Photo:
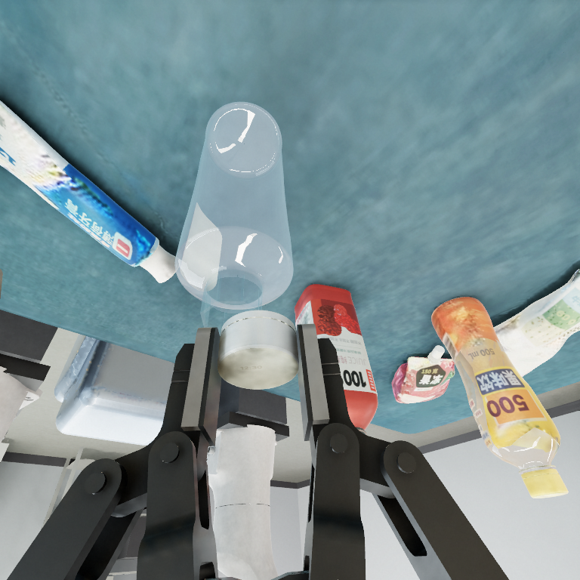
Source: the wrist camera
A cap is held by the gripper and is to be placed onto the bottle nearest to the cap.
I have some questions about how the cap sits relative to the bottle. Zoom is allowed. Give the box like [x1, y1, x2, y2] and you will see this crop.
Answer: [130, 250, 320, 440]
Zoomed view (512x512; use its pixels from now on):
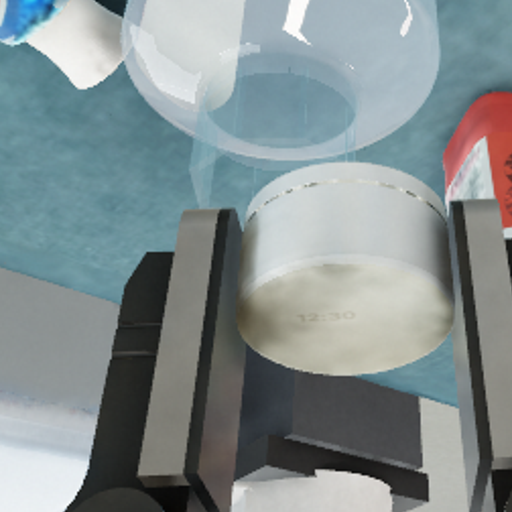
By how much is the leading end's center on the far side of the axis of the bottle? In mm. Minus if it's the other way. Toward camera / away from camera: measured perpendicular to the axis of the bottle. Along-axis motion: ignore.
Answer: 3.6
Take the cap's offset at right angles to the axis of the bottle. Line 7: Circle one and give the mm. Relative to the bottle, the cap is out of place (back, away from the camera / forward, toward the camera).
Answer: Back, away from the camera, 3.6 mm
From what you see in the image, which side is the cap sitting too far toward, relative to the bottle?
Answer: The right
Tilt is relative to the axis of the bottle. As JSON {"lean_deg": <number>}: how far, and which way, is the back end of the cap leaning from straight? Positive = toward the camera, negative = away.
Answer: {"lean_deg": 3}
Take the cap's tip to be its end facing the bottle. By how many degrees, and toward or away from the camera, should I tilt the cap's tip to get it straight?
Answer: 3 degrees, toward the camera.
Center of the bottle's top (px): (275, 188)
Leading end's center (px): (347, 225)
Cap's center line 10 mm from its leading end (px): (346, 280)
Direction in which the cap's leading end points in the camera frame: [-0.06, -0.72, 0.69]
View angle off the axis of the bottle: 54°
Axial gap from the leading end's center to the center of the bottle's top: 4.2 mm
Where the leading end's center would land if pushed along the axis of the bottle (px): (347, 203)
